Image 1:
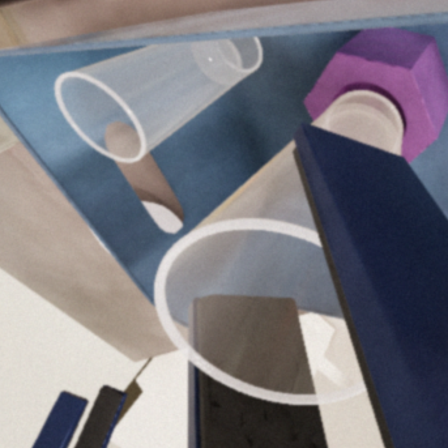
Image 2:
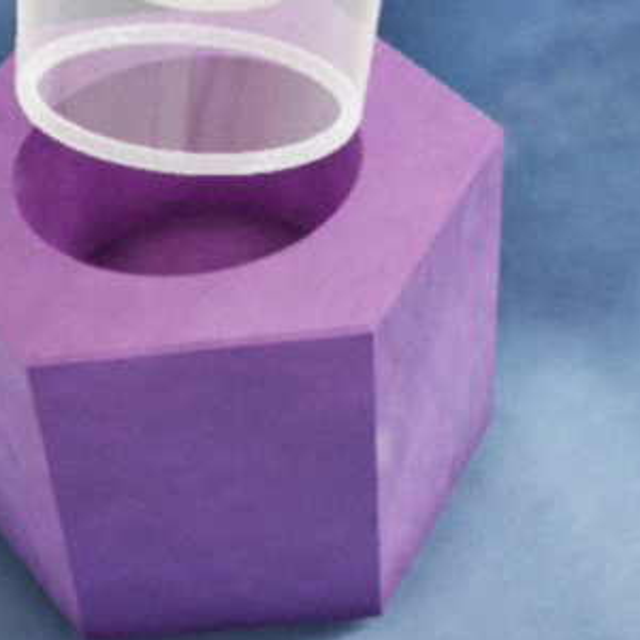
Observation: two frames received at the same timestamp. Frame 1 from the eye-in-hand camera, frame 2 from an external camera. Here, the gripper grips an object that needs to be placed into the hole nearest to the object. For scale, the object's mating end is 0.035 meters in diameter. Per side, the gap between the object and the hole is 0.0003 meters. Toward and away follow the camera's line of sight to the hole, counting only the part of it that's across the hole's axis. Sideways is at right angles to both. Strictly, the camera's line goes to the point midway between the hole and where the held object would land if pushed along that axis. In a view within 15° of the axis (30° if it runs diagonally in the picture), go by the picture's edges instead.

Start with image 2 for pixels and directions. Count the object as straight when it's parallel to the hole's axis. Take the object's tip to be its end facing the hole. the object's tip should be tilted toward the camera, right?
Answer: no
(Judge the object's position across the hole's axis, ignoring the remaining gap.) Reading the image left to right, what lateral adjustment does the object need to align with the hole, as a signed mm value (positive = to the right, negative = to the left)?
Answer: -0.8 mm
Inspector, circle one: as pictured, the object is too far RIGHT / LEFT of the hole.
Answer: Right
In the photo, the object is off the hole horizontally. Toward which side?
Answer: The right side
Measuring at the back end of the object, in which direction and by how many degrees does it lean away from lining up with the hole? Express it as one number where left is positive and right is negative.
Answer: -11°
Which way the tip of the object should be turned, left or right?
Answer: It should be turned to the right.
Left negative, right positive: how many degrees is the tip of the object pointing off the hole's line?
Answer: -11°
